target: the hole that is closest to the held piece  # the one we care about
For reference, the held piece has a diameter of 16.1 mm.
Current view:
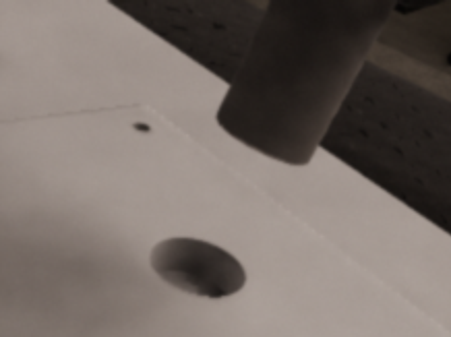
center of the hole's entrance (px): (197, 265)
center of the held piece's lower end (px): (261, 141)
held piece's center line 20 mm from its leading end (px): (327, 12)
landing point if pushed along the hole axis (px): (216, 270)
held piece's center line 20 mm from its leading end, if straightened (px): (307, 8)
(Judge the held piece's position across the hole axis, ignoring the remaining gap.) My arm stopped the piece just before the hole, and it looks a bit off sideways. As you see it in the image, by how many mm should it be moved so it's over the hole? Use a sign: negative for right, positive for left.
+3.4 mm
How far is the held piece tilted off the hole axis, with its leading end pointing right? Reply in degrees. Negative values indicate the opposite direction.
-8.3
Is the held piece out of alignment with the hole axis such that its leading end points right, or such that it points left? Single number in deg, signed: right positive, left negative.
-8.3
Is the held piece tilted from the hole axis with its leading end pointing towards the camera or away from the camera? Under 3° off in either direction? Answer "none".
towards
